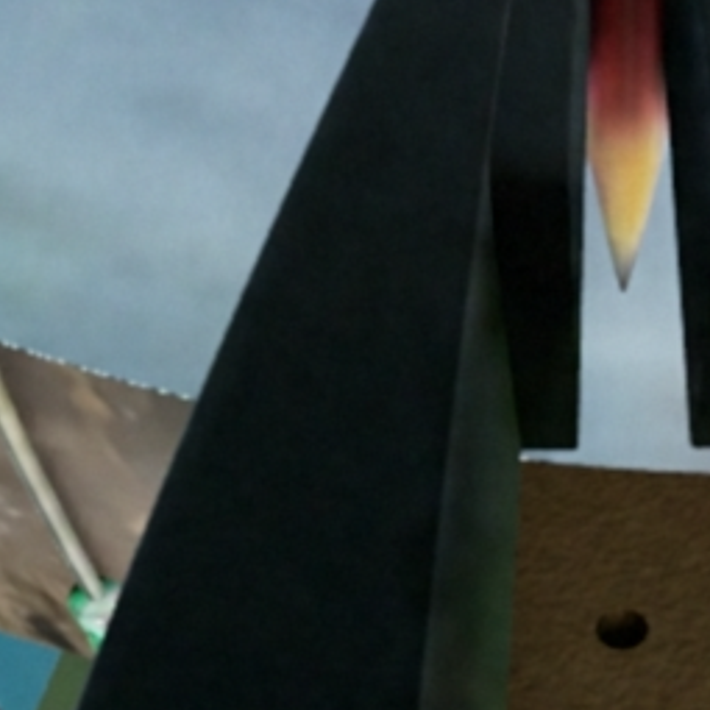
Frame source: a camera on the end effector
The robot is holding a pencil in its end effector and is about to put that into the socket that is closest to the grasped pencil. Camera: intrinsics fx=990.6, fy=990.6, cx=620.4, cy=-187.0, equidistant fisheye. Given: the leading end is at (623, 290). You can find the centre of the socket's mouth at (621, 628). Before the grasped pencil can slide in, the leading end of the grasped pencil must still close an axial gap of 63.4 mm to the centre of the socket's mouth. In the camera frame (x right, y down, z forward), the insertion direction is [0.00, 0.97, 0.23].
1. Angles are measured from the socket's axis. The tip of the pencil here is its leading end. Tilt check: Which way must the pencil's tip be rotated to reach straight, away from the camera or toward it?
The tip must be rotated 6° away from the camera.

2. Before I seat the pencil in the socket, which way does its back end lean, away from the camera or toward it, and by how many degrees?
Away from the camera, by 6 degrees.
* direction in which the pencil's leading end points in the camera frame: [-0.01, 0.99, 0.13]
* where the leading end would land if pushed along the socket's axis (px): (624, 638)

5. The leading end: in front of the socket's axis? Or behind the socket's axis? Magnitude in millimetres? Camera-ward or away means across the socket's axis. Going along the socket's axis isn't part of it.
in front, 2 mm

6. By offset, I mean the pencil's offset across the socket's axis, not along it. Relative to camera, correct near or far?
Far
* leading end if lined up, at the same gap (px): (620, 279)
